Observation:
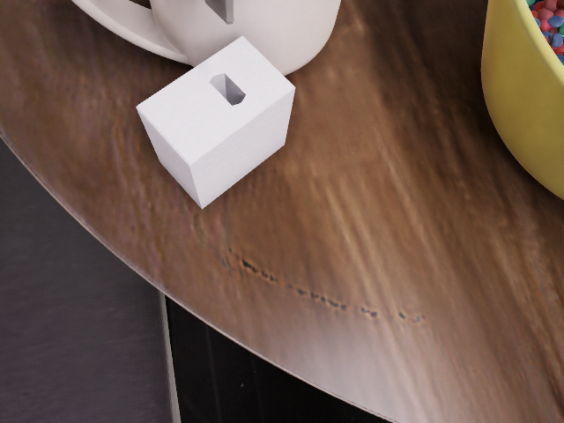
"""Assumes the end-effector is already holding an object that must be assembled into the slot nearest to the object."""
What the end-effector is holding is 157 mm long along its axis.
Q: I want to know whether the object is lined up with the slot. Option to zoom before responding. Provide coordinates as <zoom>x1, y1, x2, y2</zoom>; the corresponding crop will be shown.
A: <zoom>140, 0, 320, 180</zoom>
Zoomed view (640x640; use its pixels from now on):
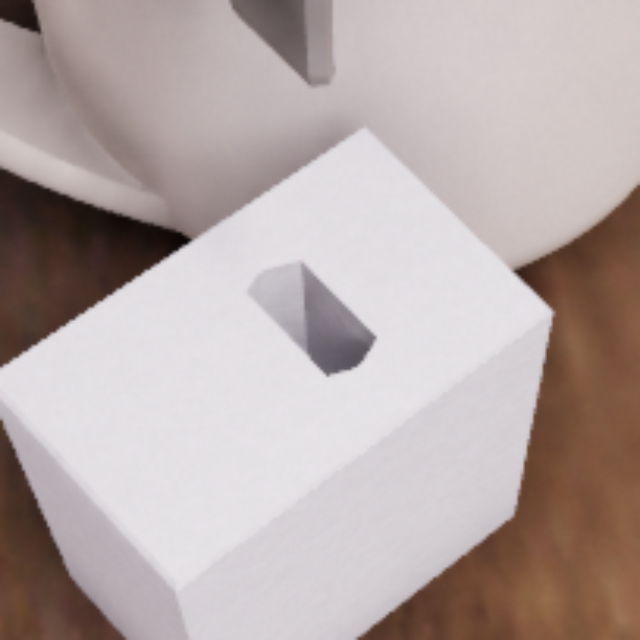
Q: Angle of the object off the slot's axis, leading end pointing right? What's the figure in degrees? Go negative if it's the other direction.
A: -3
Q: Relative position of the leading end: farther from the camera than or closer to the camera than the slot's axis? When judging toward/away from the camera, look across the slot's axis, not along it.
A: farther
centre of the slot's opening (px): (312, 316)
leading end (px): (283, 45)
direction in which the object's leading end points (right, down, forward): [-0.12, 0.36, 0.92]
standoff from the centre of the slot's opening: 28 mm
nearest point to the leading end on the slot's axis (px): (297, 75)
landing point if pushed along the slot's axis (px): (301, 290)
